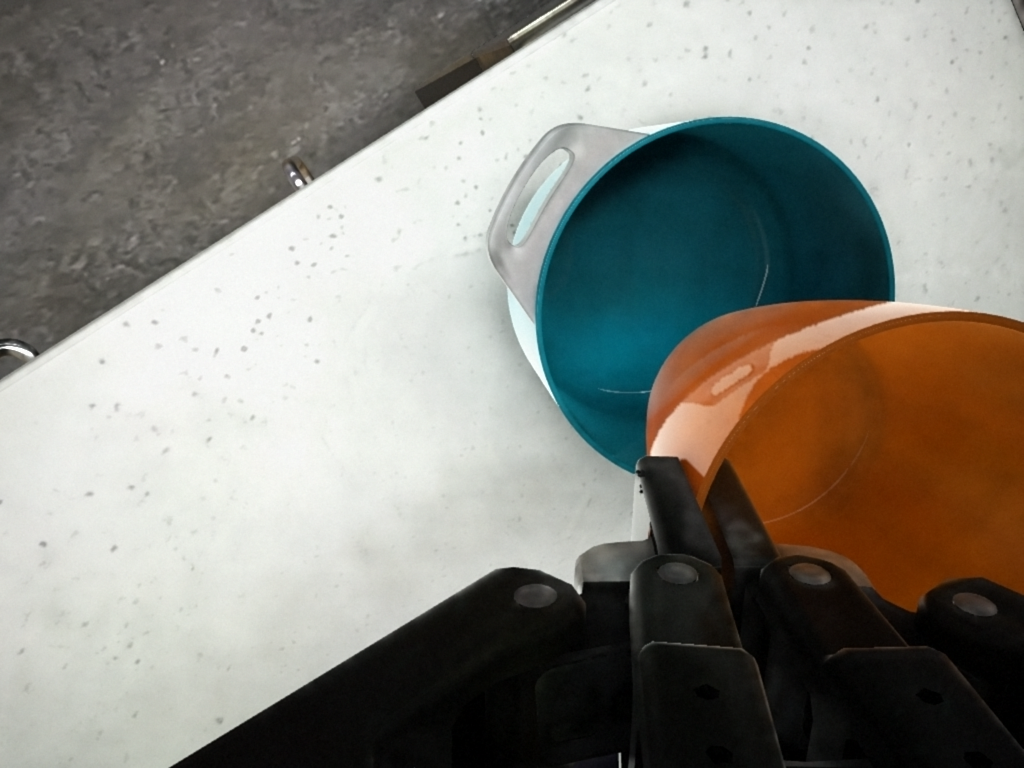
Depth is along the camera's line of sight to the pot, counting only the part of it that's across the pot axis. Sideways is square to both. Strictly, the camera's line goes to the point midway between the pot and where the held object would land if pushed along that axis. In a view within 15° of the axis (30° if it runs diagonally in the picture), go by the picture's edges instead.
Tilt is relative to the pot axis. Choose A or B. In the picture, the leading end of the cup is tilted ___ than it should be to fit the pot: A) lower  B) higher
B

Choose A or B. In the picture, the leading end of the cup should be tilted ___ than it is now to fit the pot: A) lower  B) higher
A

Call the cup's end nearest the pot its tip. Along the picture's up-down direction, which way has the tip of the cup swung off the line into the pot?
Upward

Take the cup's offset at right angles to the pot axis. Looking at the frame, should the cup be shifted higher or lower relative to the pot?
Higher

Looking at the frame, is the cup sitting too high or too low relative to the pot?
Too low

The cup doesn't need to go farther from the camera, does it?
Yes, it does.

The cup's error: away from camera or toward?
Toward the camera.
